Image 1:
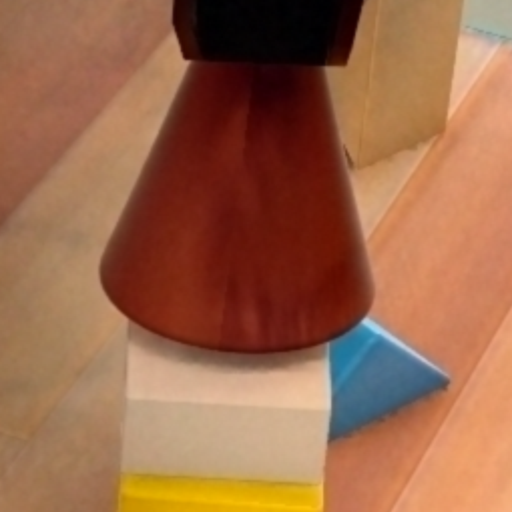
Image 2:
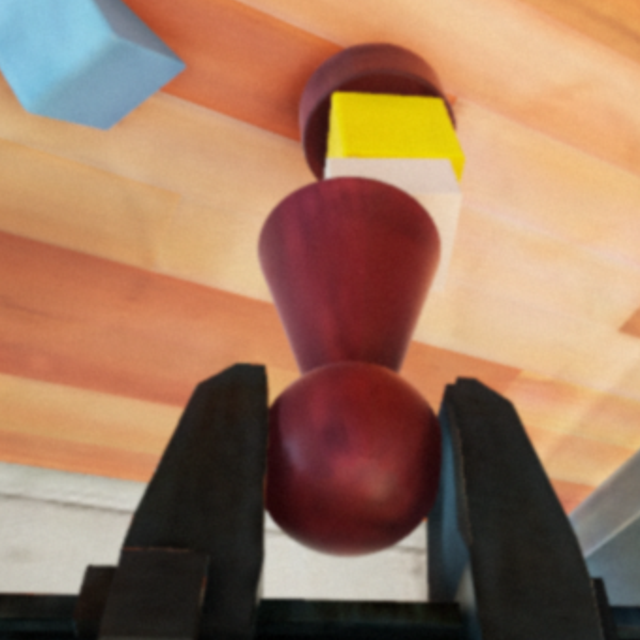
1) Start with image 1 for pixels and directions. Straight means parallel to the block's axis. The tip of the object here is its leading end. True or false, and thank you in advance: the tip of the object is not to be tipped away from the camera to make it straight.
False
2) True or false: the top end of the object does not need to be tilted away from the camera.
True
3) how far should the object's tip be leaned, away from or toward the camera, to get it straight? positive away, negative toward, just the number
+6°
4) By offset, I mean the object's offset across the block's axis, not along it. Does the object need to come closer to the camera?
Yes.
